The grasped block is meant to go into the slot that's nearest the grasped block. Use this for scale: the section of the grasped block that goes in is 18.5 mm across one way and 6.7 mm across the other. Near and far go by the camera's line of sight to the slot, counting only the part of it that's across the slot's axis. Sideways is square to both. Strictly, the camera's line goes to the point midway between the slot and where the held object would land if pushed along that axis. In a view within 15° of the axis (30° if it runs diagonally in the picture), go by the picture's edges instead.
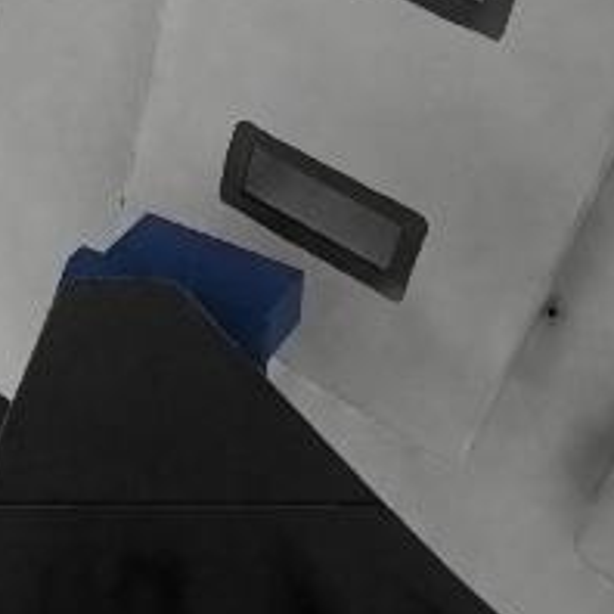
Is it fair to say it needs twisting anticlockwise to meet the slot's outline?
No

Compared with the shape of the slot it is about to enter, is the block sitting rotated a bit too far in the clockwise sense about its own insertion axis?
No

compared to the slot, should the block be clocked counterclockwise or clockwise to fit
clockwise

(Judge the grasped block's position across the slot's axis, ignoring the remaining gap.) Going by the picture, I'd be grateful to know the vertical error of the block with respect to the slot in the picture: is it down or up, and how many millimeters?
Up, 2.9 mm

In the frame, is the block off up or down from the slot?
up

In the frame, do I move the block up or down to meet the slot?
down
